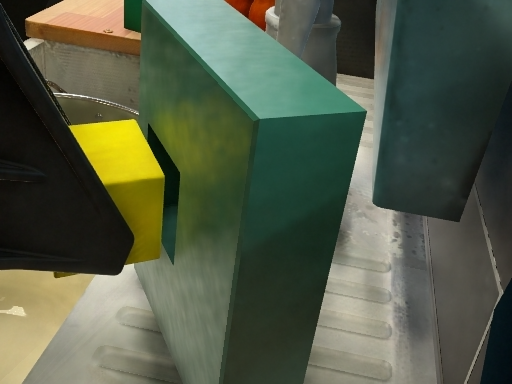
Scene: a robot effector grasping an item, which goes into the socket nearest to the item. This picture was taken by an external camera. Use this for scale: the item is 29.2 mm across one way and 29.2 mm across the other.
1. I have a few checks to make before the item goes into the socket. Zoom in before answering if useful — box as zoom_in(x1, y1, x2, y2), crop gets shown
zoom_in(40, 50, 280, 290)
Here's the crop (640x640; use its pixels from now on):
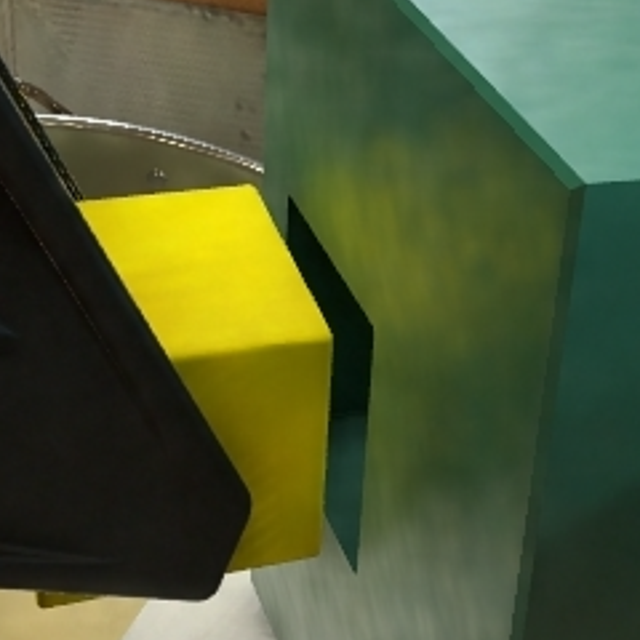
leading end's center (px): [288, 368]
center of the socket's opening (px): [321, 381]
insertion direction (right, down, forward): [0.91, -0.11, 0.41]
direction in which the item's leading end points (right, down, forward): [0.91, -0.14, 0.40]
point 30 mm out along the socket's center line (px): [27, 415]
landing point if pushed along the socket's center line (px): [312, 365]
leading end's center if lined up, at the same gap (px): [297, 383]
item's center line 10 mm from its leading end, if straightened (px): [195, 378]
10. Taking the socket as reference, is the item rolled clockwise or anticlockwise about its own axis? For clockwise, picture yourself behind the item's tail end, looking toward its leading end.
clockwise
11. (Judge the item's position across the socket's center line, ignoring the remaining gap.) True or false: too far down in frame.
False
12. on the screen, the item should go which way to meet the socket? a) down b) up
a
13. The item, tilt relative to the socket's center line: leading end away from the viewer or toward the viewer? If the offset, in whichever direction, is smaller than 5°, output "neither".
neither
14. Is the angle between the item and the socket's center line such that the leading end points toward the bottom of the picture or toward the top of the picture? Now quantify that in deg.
up, 2°
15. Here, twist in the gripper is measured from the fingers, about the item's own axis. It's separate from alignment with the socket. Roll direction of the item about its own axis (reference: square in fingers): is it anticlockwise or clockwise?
clockwise
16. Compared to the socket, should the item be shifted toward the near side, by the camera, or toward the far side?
Toward the near side, 3.2 mm.
